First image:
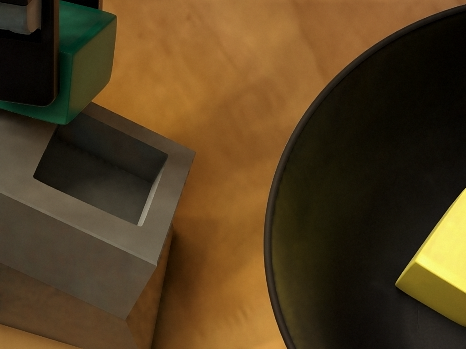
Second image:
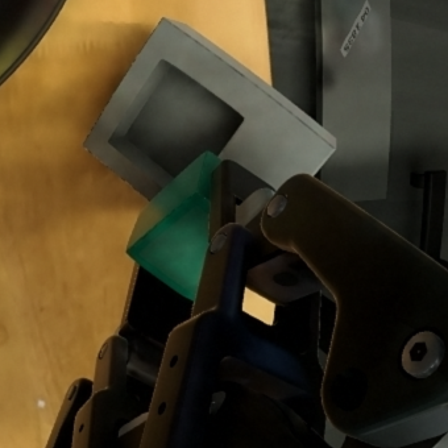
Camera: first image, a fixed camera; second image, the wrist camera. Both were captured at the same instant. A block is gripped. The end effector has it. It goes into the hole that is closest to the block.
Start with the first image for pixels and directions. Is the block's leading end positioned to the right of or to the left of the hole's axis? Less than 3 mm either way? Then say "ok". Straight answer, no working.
left
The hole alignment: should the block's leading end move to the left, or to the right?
right
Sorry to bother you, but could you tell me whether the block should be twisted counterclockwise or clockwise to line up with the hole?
Counterclockwise
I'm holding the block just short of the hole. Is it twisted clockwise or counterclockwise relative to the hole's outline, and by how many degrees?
Clockwise, 11 degrees.
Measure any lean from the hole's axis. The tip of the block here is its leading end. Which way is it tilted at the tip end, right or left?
right
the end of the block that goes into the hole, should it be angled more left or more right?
left
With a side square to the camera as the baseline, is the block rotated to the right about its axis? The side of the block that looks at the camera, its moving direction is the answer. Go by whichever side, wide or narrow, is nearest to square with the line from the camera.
no
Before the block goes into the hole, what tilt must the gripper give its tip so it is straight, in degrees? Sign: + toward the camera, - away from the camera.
-7°
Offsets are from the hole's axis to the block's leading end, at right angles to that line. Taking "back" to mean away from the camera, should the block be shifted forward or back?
forward
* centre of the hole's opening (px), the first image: (102, 165)
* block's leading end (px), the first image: (41, 90)
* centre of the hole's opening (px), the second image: (172, 130)
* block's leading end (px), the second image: (208, 210)
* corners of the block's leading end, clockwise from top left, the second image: (139, 210), (209, 146), (279, 211), (207, 265)
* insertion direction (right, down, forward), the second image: [0.30, -0.30, 0.90]
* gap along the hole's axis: 6.6 mm
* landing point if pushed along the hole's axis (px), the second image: (213, 205)
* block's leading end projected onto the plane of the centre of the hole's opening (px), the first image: (34, 105)
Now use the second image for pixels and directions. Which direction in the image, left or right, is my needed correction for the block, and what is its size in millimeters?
Left, 15.1 mm
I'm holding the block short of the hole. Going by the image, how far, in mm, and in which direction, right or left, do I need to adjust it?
15.1 mm, left
